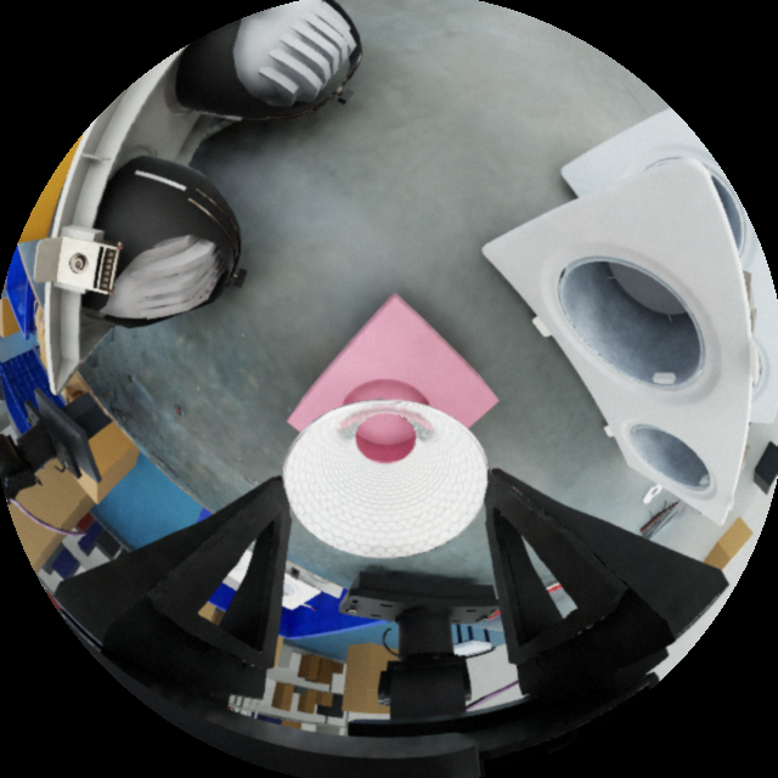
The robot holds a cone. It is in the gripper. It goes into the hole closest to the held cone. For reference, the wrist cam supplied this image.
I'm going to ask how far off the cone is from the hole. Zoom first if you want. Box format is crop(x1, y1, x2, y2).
crop(220, 320, 500, 600)
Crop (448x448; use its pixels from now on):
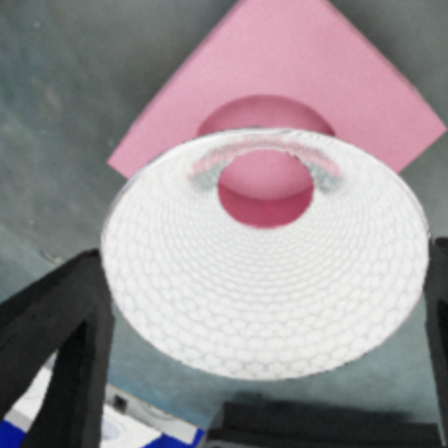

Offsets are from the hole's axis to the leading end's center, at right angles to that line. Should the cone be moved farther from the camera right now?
Yes

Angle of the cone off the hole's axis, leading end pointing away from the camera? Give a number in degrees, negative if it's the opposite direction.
4

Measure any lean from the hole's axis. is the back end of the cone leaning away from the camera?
no

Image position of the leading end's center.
[265, 190]

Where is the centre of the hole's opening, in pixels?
[265, 166]

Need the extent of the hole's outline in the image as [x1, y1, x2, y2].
[189, 94, 342, 226]

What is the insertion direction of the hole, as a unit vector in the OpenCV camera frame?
[0.02, -0.40, 0.92]

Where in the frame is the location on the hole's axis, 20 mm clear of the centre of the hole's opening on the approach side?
[263, 198]

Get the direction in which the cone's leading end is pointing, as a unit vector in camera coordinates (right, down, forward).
[-0.01, -0.34, 0.94]

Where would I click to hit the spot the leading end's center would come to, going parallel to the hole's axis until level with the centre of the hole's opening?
[267, 149]
